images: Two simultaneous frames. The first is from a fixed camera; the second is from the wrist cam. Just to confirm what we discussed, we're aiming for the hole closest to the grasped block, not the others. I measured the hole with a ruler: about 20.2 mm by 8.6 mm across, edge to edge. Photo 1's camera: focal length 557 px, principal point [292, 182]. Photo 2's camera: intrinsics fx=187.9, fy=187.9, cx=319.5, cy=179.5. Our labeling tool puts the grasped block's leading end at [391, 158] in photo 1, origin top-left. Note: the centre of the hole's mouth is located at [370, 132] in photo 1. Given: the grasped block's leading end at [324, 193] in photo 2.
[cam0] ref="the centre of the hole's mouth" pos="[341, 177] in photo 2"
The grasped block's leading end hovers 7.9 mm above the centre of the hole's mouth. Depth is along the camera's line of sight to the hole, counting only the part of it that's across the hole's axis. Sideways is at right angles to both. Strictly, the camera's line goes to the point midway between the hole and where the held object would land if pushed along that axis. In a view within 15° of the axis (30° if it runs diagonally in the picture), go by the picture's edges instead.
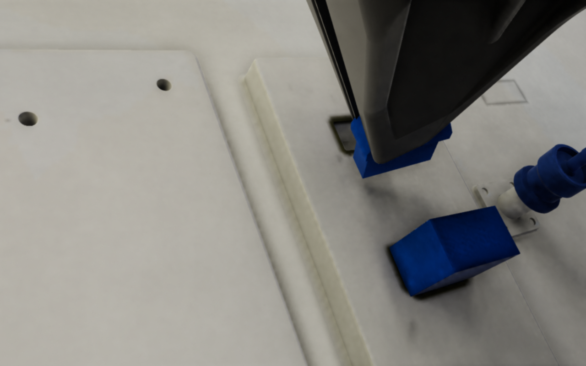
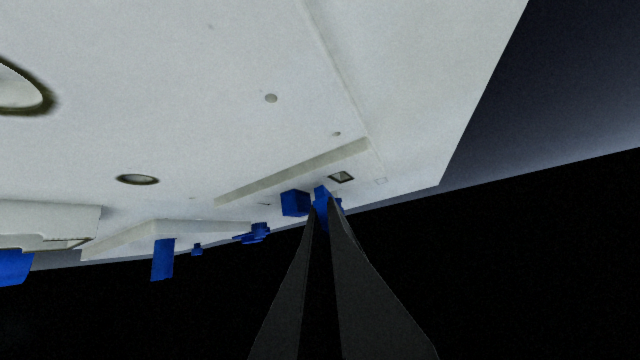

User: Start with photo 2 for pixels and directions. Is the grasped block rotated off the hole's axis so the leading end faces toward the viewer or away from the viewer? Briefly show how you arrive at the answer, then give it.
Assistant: If it were straight, the grasped block would be seen about 75° from end-on
It's seen about 53° from end-on
Its tail end leans 75 - 53 = 22° toward the viewer, so its leading end points away from the viewer
Answer: Away

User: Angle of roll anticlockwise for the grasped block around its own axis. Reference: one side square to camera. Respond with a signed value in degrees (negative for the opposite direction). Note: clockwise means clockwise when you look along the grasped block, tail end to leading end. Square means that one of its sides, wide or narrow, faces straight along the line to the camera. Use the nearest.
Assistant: 20

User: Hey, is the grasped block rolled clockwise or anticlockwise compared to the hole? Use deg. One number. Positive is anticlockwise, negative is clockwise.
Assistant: -3
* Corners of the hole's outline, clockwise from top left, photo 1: [332, 121], [392, 116], [406, 143], [345, 150]
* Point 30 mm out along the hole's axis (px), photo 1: [440, 57]
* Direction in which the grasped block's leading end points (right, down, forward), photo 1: [-0.04, 0.53, 0.85]
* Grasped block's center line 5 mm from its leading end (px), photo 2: [326, 199]
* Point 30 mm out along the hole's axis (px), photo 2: [352, 223]
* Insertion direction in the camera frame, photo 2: [-0.19, -0.93, 0.33]
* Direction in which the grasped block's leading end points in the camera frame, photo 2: [-0.15, -0.74, 0.65]
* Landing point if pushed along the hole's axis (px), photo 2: [322, 181]
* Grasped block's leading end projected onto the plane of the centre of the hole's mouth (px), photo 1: [374, 174]
